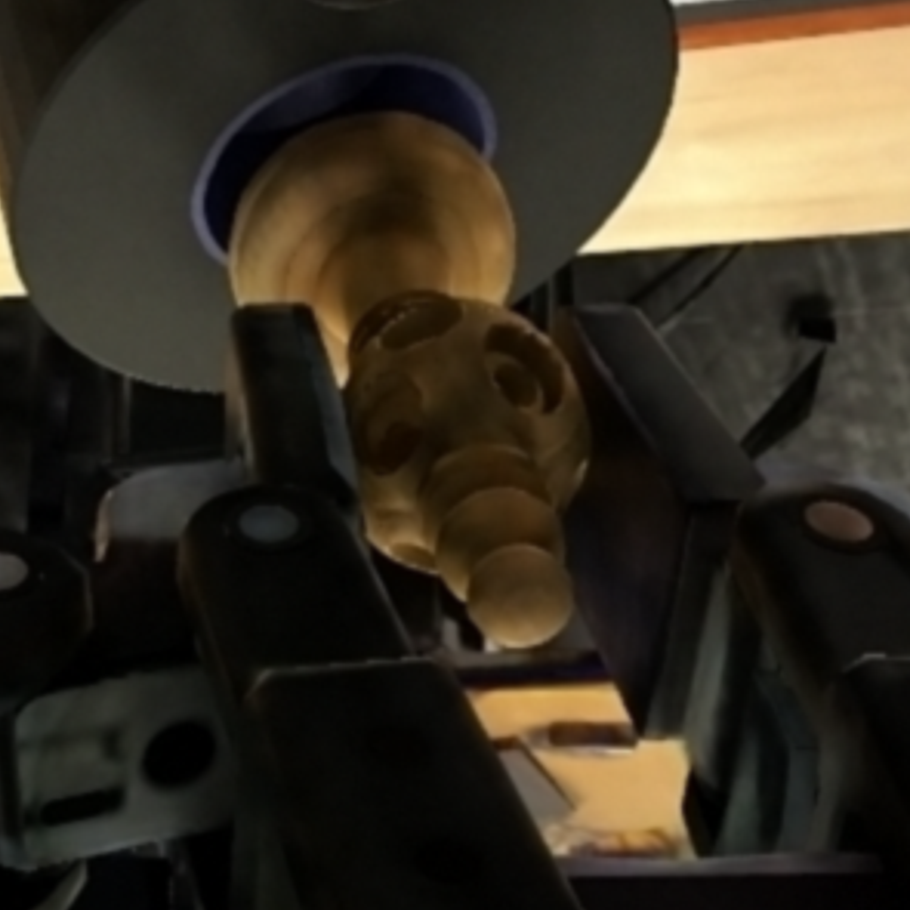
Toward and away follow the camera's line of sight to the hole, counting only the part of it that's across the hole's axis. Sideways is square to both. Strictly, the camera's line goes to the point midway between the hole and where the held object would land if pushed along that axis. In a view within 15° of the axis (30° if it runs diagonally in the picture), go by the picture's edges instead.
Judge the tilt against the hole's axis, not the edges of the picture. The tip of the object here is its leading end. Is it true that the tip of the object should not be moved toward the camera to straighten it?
No
